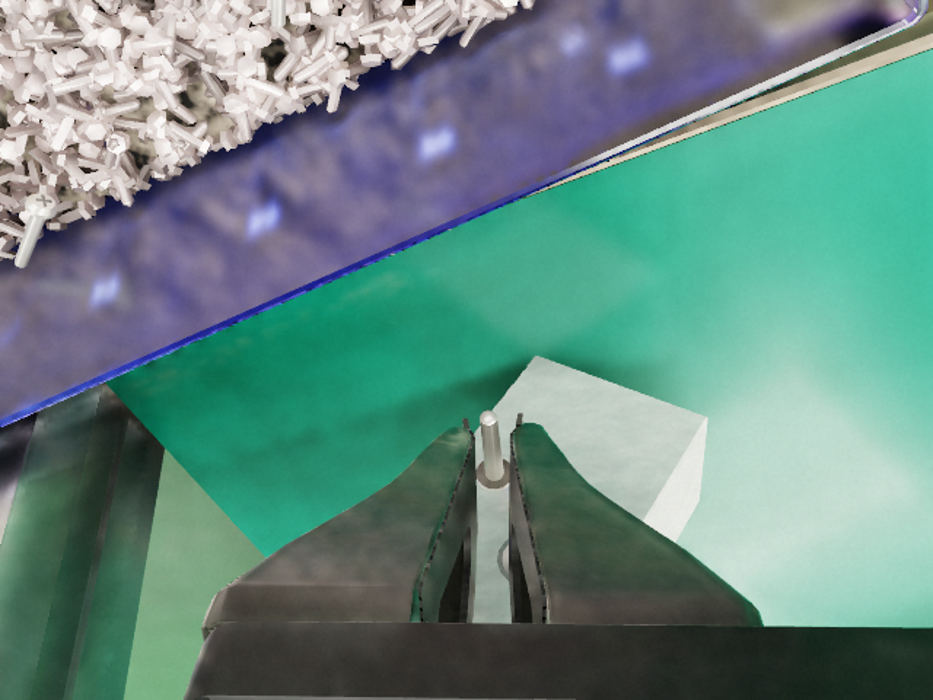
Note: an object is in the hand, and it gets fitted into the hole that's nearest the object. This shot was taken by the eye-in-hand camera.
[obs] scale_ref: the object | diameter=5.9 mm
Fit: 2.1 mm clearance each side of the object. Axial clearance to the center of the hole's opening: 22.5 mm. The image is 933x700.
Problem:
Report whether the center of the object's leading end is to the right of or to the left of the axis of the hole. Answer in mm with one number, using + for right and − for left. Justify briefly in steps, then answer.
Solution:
Leading end at [495, 479], hole at [531, 558]
Gap along the axis ≈ 22.5 mm
Pushed straight in, it lands at [503, 561]
Its miss has a component of 28.1 px left
Scale that way ≈ 5.67 px/mm
Offset = 28.1 / 5.67 = 5.0 mm
So: -5.0
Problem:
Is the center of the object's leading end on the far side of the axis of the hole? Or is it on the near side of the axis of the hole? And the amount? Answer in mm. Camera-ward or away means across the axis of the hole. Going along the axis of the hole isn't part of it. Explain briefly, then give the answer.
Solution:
Leading end at [495, 479], hole at [531, 558]
Gap along the axis ≈ 22.5 mm
Pushed straight in, it lands at [503, 561]
Its miss has a component of 0.4 px to the near side
Scale that way ≈ 4.7 px/mm
Offset = 0.4 / 4.7 = 0.1 mm
So: Near side, 0.1 mm
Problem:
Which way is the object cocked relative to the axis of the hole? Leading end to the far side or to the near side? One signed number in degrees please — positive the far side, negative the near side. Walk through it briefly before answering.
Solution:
If it were straight, the object would be seen about 40° from end-on
It's seen about 29° from end-on
Its rear end leans 40 - 29 = 11° to the near side, so its leading end points to the far side
So: 11
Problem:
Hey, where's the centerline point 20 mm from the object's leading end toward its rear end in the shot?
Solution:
[488, 413]
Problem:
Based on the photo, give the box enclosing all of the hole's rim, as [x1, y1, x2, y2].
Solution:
[502, 535, 560, 583]
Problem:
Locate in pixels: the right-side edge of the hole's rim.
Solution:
[560, 556]
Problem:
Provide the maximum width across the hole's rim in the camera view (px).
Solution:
58 px
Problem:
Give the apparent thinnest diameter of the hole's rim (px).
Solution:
47 px
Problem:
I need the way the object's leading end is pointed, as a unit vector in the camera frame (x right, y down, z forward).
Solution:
[0.07, 0.59, 0.81]
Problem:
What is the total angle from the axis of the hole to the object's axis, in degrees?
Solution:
10°
